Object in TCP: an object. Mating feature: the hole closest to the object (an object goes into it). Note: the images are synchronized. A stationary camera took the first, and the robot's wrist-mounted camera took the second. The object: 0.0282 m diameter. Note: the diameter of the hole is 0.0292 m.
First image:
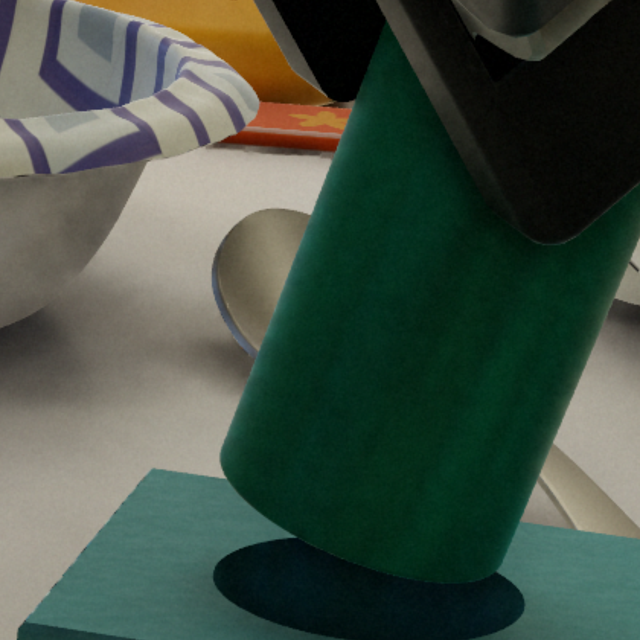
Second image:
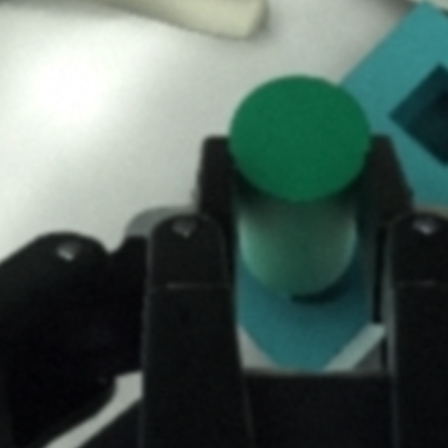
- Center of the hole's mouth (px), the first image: [368, 587]
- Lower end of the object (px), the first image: [359, 508]
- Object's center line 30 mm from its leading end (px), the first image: [476, 220]
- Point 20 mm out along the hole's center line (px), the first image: [389, 382]
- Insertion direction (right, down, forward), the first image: [-0.07, 0.96, 0.28]
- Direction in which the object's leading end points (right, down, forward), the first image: [-0.33, 0.88, 0.34]
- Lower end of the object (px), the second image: [296, 240]
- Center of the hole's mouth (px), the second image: [312, 246]
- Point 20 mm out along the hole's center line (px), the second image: [297, 231]
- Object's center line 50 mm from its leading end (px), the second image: [298, 153]
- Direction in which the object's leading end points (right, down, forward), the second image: [0.07, 0.56, 0.83]
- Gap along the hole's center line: 6.8 mm
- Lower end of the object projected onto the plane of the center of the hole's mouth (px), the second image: [301, 245]
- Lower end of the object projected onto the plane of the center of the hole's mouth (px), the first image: [353, 577]

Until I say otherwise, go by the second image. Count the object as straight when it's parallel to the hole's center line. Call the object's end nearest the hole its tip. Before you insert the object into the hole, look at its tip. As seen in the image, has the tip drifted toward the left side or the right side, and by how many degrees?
The left side, 12 degrees

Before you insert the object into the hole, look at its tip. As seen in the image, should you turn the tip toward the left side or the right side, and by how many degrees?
The right side, 12 degrees

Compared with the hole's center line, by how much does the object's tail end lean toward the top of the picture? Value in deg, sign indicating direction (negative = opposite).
10

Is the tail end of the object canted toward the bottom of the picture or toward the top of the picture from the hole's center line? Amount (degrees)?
Up, 10 degrees

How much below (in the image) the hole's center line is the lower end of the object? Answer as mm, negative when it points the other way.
-0.4
